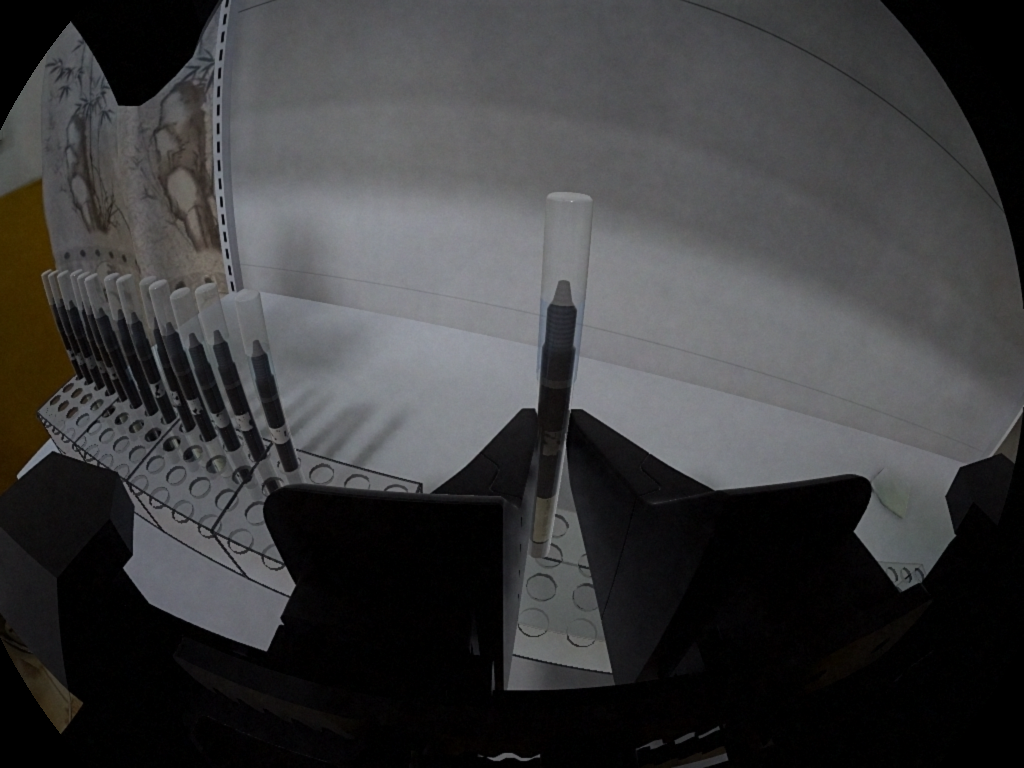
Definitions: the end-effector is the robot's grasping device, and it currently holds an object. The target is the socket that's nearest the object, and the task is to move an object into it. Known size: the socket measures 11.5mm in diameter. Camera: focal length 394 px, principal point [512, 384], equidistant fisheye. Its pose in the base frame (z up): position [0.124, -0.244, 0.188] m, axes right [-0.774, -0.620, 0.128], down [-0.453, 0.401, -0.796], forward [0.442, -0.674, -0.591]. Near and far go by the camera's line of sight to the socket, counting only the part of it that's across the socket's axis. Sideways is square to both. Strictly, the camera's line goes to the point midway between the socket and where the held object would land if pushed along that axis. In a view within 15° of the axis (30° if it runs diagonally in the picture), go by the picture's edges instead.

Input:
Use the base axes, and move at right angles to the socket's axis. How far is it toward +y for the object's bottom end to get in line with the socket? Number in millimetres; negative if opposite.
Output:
-2.4
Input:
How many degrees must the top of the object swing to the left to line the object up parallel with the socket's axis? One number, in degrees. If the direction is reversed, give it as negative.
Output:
-6
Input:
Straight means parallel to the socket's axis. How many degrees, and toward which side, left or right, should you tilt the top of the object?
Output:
6 degrees, right
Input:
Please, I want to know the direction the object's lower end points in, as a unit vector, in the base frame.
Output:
[-0.10, -0.07, -0.99]
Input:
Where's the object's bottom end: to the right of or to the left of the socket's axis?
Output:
Left
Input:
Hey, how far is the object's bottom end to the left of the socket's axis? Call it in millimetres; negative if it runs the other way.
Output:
+5.1
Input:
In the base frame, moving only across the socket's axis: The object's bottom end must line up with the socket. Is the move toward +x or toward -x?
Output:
-x
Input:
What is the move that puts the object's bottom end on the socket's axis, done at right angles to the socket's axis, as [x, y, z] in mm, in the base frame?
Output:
[-4.6, -2.4, 0.0]
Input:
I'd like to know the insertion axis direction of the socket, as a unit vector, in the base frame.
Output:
[0.00, 0.00, -1.00]
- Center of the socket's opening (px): [548, 554]
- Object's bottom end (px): [537, 549]
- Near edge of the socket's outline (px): [544, 565]
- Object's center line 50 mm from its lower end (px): [546, 470]
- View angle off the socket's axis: 31°
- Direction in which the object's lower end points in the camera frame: [-0.01, 0.81, 0.59]
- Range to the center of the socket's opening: 16.7 cm
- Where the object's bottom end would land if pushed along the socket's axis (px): [536, 551]
